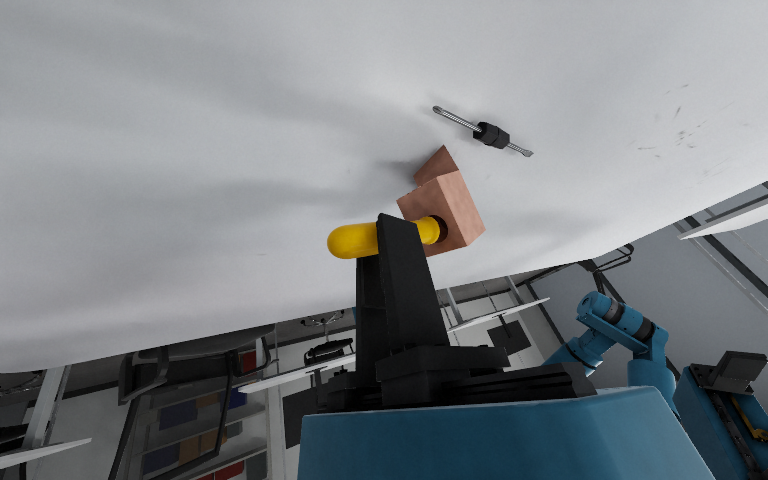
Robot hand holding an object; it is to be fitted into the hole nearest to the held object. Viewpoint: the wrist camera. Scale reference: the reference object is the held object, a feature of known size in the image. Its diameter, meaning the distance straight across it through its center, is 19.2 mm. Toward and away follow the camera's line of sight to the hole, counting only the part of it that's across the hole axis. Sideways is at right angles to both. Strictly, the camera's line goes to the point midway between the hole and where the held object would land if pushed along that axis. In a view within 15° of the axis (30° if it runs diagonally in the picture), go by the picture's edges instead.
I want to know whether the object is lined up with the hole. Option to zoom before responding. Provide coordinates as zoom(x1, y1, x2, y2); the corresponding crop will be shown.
zoom(330, 170, 490, 330)
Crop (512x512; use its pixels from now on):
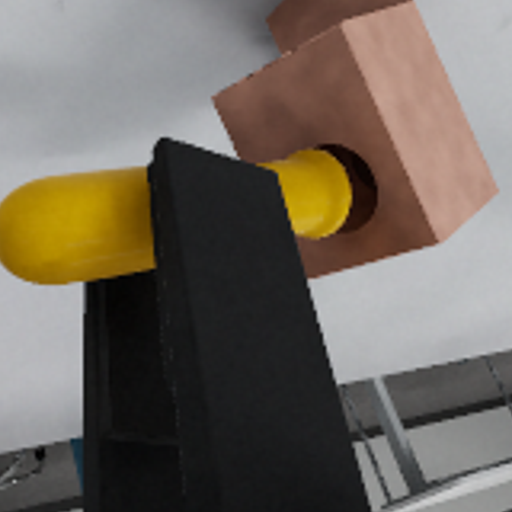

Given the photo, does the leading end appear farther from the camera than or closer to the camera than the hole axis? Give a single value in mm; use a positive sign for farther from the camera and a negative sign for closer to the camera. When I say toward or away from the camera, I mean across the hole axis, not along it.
2.0

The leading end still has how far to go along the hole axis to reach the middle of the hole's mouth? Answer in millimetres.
3.3 mm

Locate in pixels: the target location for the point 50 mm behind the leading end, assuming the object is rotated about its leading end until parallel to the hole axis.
(170, 280)

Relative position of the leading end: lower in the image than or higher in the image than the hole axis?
higher

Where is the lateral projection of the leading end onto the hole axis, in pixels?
(326, 193)

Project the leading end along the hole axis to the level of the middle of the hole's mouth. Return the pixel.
(324, 188)

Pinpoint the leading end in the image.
(317, 192)

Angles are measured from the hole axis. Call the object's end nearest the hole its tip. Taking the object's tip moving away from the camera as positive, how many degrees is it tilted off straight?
-2°

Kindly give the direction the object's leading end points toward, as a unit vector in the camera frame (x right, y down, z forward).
[0.76, -0.12, 0.64]

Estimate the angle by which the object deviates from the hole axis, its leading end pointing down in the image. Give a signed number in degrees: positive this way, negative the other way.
14

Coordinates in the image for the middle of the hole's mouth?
(334, 189)
